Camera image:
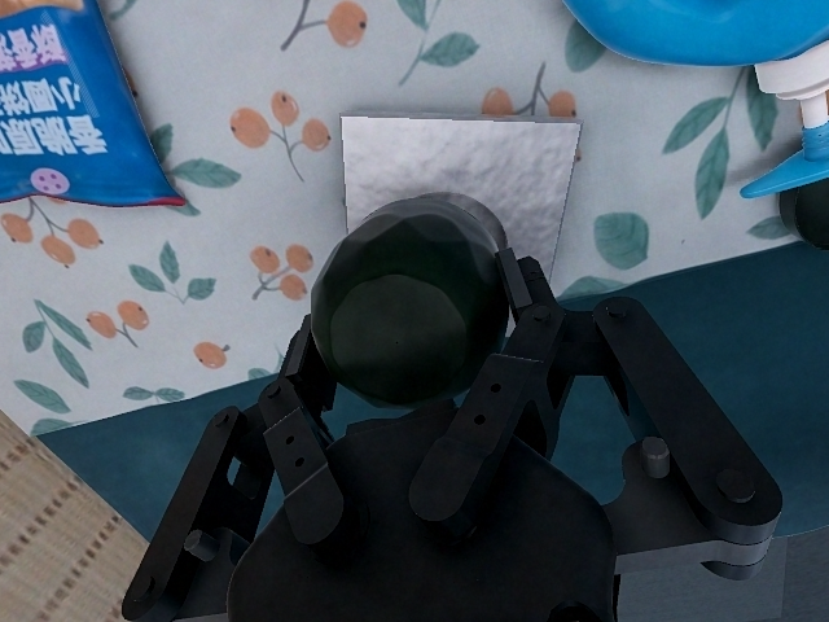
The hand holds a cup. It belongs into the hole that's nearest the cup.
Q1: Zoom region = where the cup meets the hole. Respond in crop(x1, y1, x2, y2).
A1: crop(250, 30, 680, 460)
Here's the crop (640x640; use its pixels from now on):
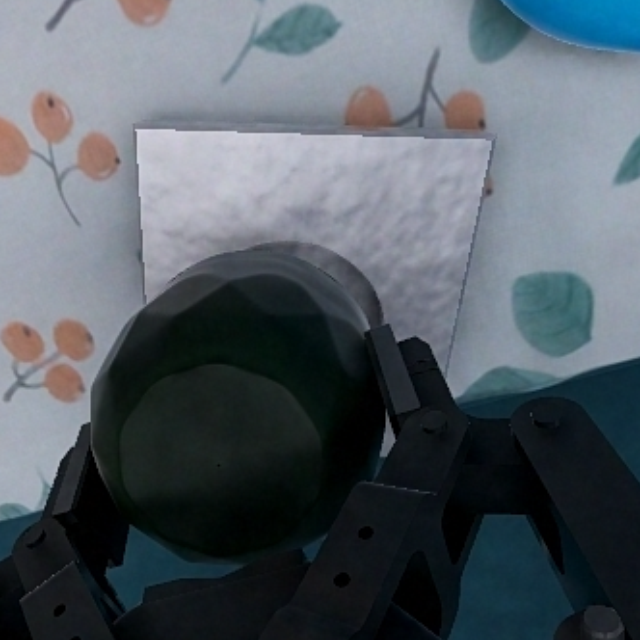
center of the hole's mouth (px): (285, 340)
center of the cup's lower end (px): (253, 377)
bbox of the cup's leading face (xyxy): [135, 250, 379, 488]
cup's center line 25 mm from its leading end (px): (243, 401)
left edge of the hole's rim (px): (186, 339)
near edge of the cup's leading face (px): (256, 249)
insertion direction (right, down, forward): [0.05, -0.49, 0.87]
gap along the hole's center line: 58 mm
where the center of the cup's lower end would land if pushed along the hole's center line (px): (258, 314)
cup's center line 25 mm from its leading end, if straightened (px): (250, 415)
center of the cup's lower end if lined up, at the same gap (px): (287, 408)
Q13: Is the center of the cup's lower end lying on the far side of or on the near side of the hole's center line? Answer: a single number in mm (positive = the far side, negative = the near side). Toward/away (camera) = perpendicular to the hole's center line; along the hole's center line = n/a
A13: -11
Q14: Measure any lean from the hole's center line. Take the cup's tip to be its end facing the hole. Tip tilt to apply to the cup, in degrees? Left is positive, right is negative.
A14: +4°
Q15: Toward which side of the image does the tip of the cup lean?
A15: Right
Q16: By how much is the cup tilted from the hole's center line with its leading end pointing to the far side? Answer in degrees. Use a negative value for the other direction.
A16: 10
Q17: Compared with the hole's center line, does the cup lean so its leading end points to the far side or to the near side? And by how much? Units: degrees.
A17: 10° to the far side
